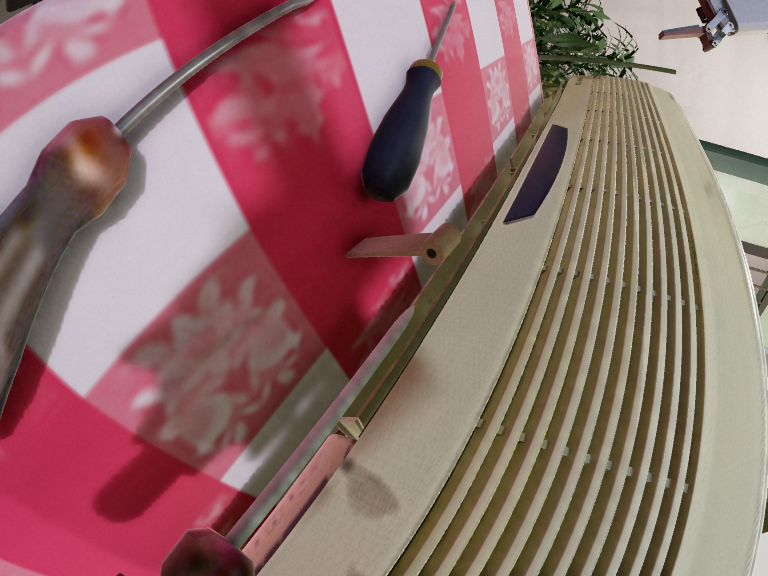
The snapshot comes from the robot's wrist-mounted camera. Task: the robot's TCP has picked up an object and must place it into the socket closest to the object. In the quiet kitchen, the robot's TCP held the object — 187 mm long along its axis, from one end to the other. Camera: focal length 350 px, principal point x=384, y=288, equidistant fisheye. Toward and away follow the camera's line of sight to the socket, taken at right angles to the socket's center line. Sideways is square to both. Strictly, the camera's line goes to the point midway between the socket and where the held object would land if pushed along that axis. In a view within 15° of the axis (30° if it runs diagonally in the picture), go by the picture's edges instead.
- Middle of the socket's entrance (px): x=431, y=253
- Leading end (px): x=414, y=306
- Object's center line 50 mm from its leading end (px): x=344, y=400
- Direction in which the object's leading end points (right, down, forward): [0.47, -0.53, 0.70]
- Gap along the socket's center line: 32.9 mm
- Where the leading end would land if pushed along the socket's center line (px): x=450, y=263
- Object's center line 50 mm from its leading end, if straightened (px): x=332, y=399
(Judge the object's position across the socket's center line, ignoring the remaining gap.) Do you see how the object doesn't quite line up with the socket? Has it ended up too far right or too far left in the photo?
It's ended up too far right.
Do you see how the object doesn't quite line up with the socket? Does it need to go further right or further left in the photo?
It needs to go further left.
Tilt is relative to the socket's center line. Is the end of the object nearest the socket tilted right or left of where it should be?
left
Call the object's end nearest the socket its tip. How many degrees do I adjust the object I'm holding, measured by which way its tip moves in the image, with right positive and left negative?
3°
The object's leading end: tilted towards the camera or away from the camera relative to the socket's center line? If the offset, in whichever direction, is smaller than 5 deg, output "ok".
Away
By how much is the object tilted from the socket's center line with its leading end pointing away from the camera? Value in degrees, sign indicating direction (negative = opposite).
+6
